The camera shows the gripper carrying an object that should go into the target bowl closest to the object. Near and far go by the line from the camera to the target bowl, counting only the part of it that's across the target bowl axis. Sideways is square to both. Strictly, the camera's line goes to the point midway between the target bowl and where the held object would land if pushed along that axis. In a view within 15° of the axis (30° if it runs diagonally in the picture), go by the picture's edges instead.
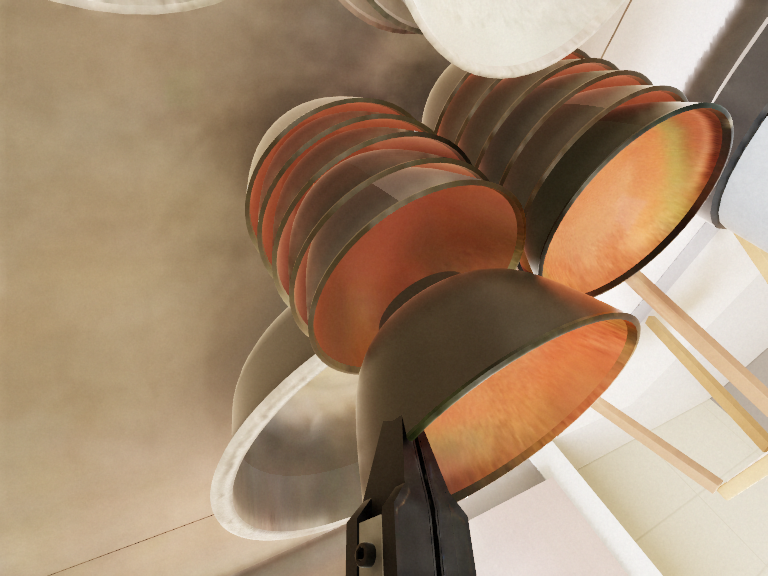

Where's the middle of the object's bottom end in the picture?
[426, 311]
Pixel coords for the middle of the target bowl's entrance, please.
[425, 291]
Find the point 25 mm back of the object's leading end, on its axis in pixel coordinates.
[454, 350]
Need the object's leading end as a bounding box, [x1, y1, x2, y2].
[378, 270, 472, 347]
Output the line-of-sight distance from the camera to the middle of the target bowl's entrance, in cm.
22.3 cm
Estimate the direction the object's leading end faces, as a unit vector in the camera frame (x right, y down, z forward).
[-0.44, -0.66, 0.61]
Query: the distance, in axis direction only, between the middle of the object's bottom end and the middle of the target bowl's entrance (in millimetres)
12.8
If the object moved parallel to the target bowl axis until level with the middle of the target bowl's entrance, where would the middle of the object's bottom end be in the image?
[412, 293]
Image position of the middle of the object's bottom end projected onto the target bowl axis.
[439, 308]
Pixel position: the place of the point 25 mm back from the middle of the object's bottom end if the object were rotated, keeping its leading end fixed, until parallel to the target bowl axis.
[456, 349]
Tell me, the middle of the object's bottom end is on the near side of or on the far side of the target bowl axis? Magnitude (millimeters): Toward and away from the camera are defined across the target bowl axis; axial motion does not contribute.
5.6 mm to the near side
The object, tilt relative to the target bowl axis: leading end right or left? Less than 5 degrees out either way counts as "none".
none
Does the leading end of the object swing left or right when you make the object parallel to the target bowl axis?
Left
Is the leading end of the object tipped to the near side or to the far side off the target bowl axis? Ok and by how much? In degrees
0 degrees
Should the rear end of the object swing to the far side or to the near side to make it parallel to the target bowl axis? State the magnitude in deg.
0 degrees
